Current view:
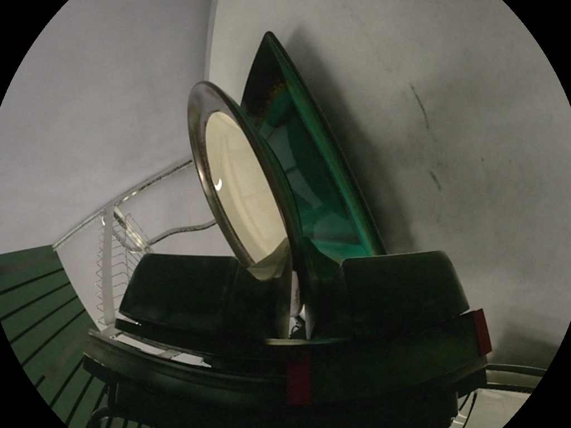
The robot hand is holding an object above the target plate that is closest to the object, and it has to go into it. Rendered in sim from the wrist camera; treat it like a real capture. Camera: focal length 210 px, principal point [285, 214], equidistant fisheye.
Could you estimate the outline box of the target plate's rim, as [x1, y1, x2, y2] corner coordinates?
[235, 49, 393, 303]

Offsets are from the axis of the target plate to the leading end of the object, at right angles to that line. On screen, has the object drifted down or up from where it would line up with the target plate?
Up

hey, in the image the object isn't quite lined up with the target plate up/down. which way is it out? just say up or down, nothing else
up

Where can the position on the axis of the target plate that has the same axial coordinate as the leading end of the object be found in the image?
[264, 210]

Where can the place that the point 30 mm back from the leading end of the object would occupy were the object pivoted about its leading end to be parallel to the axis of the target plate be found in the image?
[228, 210]

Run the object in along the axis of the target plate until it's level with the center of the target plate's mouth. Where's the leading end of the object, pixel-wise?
[280, 183]

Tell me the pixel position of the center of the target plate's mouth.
[289, 197]

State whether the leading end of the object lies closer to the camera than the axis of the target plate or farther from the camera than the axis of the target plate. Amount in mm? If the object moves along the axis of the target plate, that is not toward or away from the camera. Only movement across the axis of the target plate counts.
Hard to tell from this view: probably between 3.0 mm farther and 15.0 mm farther. A closer look or another angle would help.

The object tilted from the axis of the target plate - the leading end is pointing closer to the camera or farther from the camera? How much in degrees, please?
Farther, 6°

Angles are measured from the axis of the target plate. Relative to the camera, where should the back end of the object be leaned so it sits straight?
Away from the camera

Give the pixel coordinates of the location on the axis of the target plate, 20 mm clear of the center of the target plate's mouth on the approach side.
[272, 206]

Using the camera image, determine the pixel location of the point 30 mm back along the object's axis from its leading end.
[227, 208]

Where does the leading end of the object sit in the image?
[255, 196]

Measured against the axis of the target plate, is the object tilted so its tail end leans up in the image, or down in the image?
Up

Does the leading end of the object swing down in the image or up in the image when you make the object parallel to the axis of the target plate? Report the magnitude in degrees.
Up, 3°
